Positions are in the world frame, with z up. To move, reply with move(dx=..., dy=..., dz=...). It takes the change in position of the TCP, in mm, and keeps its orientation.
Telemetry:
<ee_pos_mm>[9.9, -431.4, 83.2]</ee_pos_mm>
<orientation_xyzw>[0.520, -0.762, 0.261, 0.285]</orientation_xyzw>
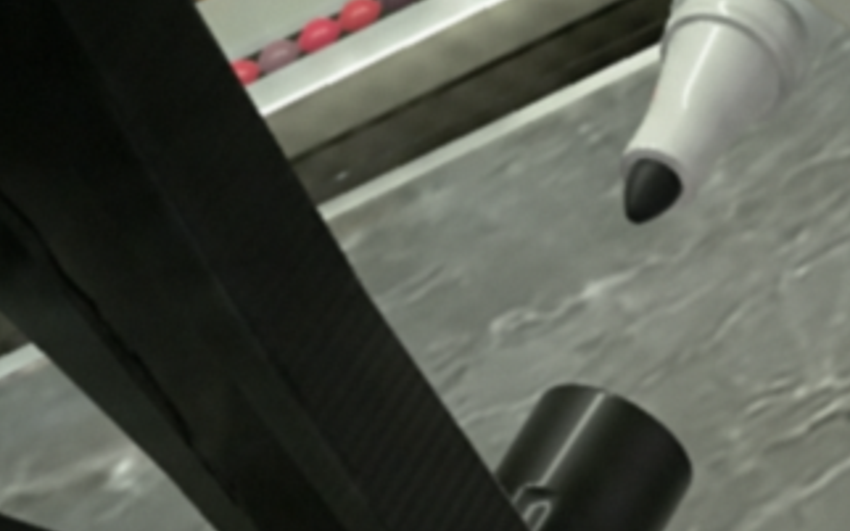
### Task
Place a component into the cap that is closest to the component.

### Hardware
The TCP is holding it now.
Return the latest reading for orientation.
[0.520, -0.762, 0.261, 0.285]

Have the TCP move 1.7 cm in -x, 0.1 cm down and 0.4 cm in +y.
move(dx=-17.0, dy=4.0, dz=-1.0)
